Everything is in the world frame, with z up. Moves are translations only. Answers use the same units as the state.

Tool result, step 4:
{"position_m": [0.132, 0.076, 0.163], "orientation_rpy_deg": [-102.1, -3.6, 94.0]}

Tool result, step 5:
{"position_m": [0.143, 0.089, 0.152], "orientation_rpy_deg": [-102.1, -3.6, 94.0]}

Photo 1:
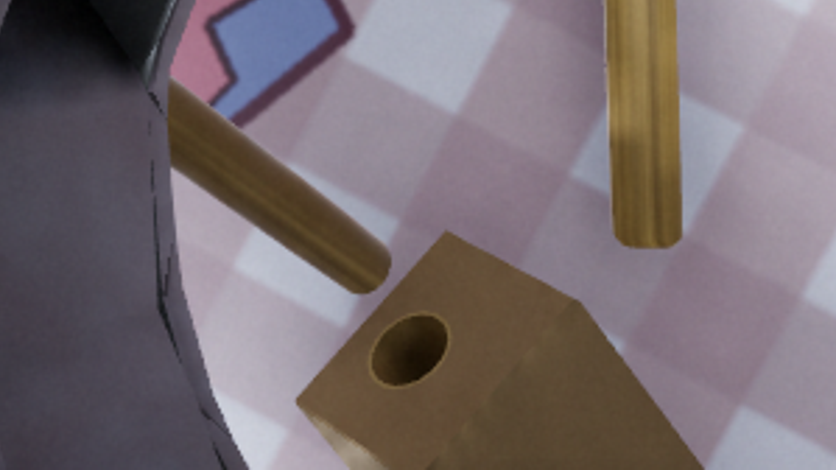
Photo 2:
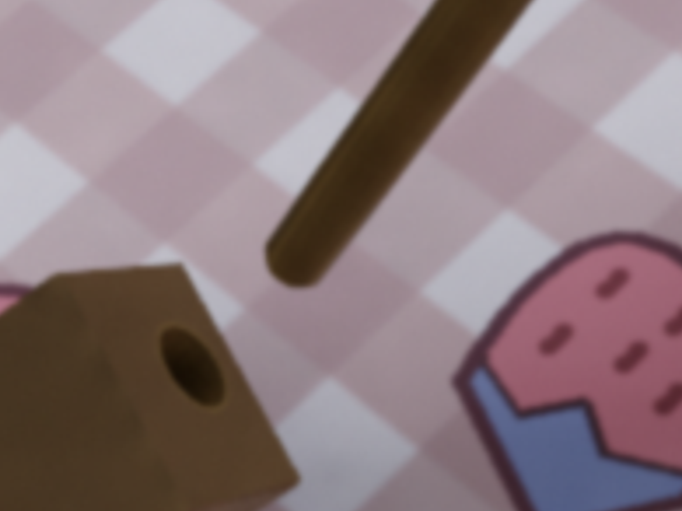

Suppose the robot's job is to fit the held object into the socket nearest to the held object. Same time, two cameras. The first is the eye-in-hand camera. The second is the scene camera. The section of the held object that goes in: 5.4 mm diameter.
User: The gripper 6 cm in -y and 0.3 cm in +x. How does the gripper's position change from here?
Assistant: [0.003, -0.060, 0.000]
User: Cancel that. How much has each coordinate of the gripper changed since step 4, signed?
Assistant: [0.011, 0.013, -0.011]
